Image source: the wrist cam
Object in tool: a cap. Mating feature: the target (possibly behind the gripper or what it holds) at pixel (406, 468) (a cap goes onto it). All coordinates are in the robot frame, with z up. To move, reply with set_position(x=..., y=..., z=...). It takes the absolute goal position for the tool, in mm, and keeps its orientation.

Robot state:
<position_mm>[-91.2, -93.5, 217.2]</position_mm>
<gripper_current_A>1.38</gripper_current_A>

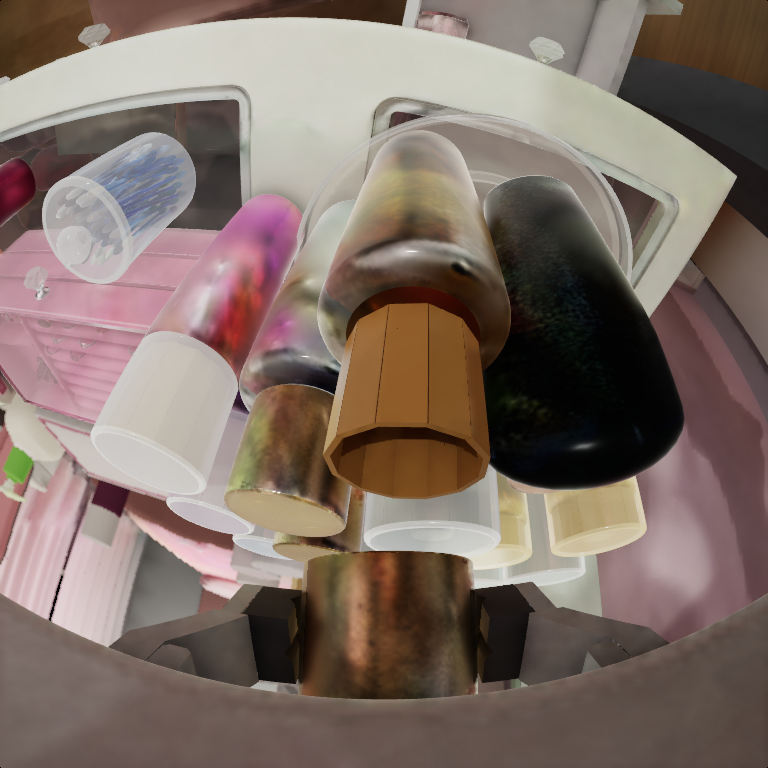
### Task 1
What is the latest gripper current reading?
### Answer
1.38 A
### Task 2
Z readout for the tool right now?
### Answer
217.2 mm
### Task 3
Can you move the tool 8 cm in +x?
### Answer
set_position(x=-11.2, y=-93.5, z=217.2)
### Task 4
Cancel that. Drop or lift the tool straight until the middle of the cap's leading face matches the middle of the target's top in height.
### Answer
set_position(x=-91.2, y=-93.5, z=200.7)
